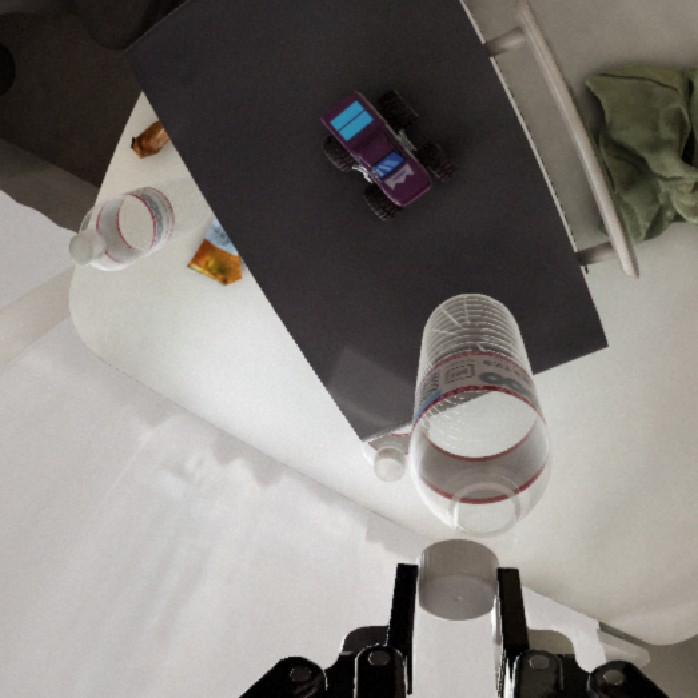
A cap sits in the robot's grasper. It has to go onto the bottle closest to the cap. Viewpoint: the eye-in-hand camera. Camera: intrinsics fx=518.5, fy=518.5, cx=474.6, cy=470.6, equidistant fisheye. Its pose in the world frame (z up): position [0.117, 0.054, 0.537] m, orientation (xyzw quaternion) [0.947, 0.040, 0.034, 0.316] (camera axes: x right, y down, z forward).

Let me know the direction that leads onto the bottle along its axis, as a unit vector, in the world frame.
[0.00, 0.00, -1.00]

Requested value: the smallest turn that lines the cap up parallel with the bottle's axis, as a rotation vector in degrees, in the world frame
[-3, 1, 0]

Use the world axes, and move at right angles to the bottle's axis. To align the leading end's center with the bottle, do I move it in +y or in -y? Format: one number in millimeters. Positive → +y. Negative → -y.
-8.0

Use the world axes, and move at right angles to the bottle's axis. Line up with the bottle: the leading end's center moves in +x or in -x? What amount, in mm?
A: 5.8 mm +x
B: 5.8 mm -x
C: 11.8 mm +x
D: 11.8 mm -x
C

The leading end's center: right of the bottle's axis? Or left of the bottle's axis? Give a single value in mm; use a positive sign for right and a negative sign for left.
-10.7

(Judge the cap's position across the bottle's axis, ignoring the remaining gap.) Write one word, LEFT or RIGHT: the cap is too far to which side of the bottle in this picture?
LEFT

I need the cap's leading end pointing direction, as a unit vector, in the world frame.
[0.01, 0.04, -1.00]

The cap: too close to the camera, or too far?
Too close

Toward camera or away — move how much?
9.5 mm away from the camera.
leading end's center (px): [457, 567]
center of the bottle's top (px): [484, 513]
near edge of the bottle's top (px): [484, 484]
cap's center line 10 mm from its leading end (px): [457, 591]
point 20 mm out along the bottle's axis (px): [487, 549]
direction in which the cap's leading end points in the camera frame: [-0.02, -0.64, 0.77]
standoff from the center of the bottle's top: 36.7 mm
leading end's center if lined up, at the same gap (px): [490, 584]
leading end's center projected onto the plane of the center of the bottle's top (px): [456, 495]
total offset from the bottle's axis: 14.3 mm
